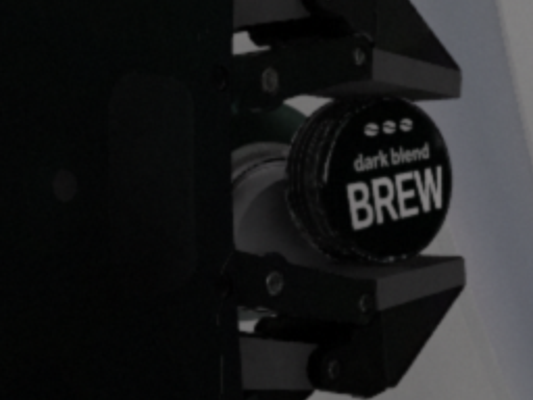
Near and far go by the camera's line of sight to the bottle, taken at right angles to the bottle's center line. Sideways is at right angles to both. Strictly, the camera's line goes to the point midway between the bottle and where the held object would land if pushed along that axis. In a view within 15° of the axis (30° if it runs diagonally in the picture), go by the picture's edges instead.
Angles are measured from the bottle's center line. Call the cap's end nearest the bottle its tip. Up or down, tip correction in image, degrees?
Up 11°

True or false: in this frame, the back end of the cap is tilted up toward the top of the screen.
True

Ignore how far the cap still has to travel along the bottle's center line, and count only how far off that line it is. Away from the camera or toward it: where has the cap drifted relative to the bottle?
Away from it

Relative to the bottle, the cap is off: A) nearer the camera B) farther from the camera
B

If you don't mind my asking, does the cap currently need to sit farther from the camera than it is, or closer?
closer

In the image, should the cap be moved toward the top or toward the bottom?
Bottom

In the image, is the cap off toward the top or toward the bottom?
Top
